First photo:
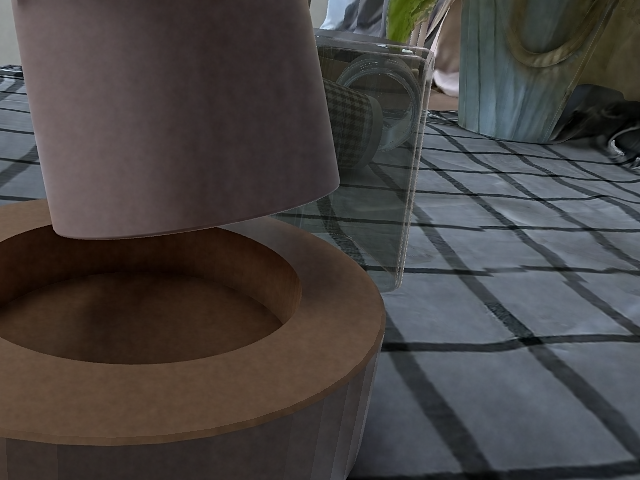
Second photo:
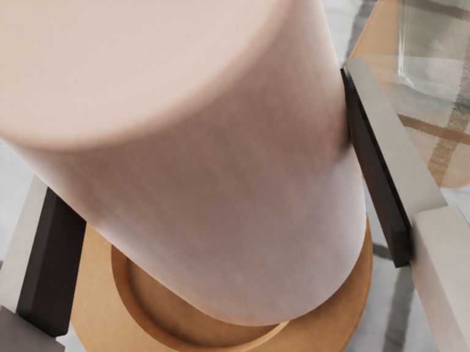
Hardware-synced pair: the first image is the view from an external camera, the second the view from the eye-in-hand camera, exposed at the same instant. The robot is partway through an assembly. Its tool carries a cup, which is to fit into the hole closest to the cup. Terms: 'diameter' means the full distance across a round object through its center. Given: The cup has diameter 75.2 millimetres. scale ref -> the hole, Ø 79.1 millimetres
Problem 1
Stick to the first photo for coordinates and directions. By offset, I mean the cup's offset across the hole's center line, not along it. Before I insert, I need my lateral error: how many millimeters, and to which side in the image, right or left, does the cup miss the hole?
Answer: 13.6 mm, right
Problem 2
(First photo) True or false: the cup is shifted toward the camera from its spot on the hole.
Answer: False
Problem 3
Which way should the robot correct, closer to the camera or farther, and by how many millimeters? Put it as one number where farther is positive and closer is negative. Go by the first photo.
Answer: -16.1 mm
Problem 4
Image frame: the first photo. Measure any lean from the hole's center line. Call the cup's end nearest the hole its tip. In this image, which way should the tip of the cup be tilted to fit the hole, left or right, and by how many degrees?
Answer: Left, 14 degrees
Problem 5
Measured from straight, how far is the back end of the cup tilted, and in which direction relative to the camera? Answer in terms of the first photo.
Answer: 11°, away from the camera
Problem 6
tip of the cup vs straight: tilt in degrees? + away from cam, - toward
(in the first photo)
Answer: -11°
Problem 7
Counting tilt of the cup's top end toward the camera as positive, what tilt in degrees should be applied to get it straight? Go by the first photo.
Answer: 11°
